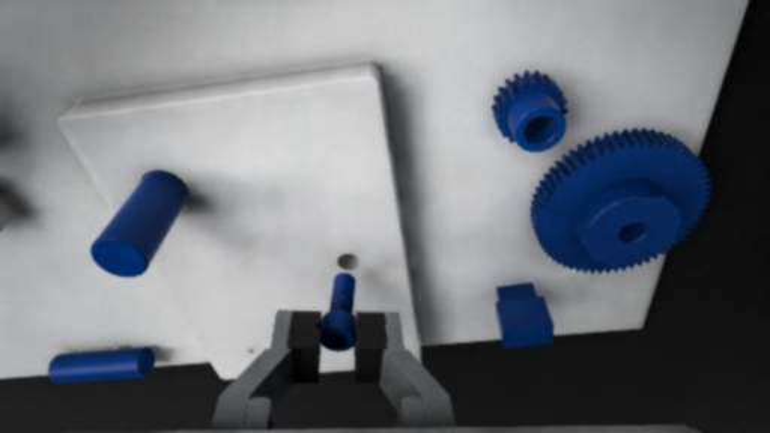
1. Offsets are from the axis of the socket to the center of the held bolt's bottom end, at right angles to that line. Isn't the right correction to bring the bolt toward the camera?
No

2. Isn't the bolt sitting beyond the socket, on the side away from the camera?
No
